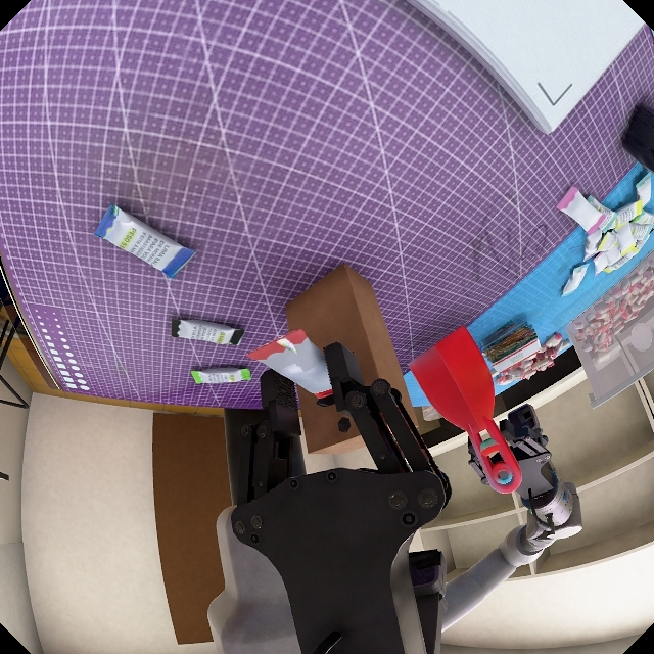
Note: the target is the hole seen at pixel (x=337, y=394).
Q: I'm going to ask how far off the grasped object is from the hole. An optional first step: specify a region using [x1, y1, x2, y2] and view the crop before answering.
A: [170, 230, 390, 450]
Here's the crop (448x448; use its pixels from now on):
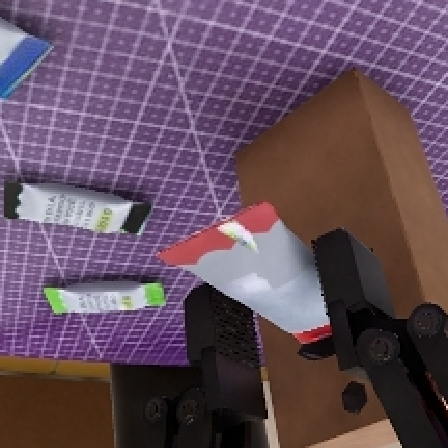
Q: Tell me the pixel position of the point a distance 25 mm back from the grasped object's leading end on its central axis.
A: (301, 296)
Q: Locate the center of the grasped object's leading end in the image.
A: (346, 328)
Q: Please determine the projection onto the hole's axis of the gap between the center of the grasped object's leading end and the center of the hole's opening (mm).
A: 7.5
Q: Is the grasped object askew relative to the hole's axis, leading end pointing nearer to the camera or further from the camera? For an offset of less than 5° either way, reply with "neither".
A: further
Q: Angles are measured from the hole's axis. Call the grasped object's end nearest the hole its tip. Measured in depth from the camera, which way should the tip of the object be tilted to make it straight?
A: Toward the camera
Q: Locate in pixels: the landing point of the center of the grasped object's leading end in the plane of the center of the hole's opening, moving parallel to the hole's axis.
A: (362, 332)
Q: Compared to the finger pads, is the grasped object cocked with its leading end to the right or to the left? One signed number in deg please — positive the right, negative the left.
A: 0
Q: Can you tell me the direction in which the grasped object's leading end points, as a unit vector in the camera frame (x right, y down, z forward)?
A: [0.47, 0.47, 0.75]
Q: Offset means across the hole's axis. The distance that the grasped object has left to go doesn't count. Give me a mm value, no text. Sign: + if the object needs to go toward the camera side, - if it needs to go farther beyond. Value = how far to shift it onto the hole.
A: -7.3
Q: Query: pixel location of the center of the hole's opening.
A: (340, 334)
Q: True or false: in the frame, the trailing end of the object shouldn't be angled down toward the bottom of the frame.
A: False
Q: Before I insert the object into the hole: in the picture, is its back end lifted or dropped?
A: Lifted
